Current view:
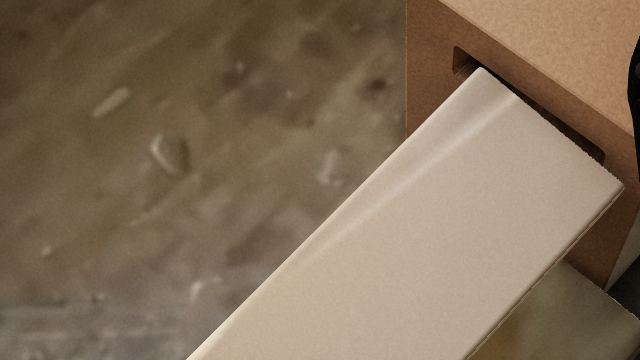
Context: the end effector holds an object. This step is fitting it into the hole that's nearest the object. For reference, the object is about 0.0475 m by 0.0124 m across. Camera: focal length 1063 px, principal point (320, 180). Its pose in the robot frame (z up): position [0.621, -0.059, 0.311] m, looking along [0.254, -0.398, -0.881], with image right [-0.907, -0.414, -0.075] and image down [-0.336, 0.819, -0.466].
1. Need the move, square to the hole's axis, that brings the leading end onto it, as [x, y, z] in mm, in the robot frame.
[8.8, -3.1, -3.1]
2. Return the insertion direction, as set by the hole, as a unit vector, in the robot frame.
[-0.34, -0.94, 0.00]
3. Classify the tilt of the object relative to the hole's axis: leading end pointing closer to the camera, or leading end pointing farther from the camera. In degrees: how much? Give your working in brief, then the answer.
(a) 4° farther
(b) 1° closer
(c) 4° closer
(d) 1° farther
If it were straight, the object would be seen about 63° from end-on
It's seen about 67° from end-on
Its tail end leans 67 - 63 = 4° farther from the camera, so its leading end points closer to the camera
Answer: c
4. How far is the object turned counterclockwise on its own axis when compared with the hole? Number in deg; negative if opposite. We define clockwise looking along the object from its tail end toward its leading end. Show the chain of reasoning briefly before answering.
Across its leading end, its midline runs from (476, 74) to (620, 193)
Matched to the hole, that would run from (476, 80) to (623, 189)
So it's rolled about 8° clockwise
Answer: -8
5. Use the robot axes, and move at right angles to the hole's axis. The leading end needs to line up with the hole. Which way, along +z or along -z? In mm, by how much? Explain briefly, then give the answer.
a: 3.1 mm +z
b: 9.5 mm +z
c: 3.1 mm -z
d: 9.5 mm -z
Move right ≈ -8.0 mm, along [-0.90, 0.32, -0.29]
Move farther from the camera ≈ 5.6 mm, along [0.27, -0.10, -0.96]
z: -8.0 × -0.29 + 5.6 × -0.96 = -3.1 mm
Answer: c
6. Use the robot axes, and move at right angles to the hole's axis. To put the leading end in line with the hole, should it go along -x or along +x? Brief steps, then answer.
Move right ≈ -8.0 mm, along [-0.90, 0.32, -0.29]
Move farther from the camera ≈ 5.6 mm, along [0.27, -0.10, -0.96]
x: -8.0 × -0.9 + 5.6 × 0.27 = 8.7 mm
Answer: +x
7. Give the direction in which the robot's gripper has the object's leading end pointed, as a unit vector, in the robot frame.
[-0.34, -0.94, 0.06]
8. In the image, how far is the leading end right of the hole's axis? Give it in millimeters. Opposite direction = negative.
8.0
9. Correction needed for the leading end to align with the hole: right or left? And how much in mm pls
8.0 mm left
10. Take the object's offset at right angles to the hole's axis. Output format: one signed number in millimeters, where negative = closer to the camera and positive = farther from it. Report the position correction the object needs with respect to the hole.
5.6
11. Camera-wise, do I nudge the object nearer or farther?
farther
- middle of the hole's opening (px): (525, 111)
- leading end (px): (547, 133)
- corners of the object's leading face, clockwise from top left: (479, 64), (627, 185), (614, 201), (474, 84)
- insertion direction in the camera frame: [0.70, -0.66, 0.29]
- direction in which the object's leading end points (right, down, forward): [0.69, -0.68, 0.23]
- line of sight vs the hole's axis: 63°
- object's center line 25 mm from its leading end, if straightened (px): (483, 198)
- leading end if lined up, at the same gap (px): (517, 118)
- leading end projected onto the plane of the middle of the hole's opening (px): (554, 125)
